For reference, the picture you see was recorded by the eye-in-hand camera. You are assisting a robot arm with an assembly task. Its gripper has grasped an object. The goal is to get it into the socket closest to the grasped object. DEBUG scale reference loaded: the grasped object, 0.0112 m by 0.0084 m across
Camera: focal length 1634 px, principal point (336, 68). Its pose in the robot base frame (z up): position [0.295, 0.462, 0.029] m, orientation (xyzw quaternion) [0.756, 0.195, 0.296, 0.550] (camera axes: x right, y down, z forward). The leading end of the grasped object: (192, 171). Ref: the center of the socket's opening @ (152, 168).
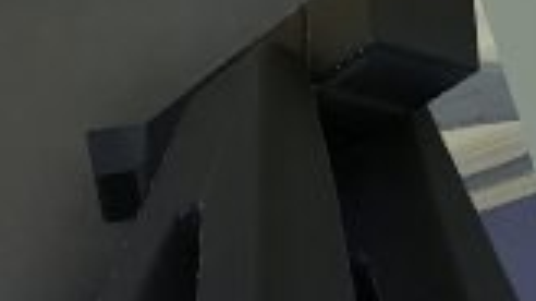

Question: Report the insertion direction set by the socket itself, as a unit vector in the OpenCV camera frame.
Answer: [-0.40, 0.30, 0.87]
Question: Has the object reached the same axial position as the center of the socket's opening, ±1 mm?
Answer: no
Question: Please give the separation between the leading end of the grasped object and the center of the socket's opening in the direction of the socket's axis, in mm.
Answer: 4.3 mm
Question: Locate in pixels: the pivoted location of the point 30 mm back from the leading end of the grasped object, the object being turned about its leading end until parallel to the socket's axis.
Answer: (307, 84)
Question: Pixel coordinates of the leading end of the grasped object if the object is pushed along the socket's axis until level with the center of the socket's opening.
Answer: (179, 182)
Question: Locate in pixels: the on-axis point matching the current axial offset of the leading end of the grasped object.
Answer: (165, 157)
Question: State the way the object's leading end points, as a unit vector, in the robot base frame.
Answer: [0.05, -1.00, 0.08]
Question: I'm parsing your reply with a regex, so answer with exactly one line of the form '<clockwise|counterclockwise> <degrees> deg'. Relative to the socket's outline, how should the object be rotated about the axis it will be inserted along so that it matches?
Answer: counterclockwise 17 deg
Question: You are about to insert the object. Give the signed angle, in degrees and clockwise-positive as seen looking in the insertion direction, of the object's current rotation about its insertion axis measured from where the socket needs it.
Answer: +17°
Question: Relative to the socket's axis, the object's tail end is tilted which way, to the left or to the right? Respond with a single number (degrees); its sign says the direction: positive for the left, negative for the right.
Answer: -11
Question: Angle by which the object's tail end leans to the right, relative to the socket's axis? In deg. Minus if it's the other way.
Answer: 11
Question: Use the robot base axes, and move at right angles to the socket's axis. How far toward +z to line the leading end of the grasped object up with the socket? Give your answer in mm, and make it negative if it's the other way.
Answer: -1.8
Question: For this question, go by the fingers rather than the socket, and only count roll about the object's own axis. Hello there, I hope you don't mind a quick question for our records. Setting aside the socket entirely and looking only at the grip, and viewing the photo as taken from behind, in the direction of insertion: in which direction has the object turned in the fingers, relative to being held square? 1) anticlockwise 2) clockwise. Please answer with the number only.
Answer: 1
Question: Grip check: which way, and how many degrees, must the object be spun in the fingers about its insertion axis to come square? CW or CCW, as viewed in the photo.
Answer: CW 6°
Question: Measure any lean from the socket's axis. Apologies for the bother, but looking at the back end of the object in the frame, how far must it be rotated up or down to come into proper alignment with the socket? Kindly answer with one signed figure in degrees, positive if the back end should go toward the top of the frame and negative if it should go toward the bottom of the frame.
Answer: -8°
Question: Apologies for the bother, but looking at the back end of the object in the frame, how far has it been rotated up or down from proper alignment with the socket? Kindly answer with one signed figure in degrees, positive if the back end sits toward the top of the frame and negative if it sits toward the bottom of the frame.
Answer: +8°
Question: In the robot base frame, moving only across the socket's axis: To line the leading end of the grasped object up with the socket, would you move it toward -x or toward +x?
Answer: -x
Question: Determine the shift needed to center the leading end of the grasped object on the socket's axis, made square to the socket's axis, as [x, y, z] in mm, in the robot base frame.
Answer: [-2.4, -0.7, -1.8]
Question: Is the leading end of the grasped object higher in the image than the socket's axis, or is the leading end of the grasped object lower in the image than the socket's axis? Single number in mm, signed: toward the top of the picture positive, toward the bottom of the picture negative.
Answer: -1.1
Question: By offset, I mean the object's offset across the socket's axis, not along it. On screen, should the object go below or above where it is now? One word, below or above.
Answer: above
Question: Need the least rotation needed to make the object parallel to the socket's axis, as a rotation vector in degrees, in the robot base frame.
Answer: [4, 1, 13]
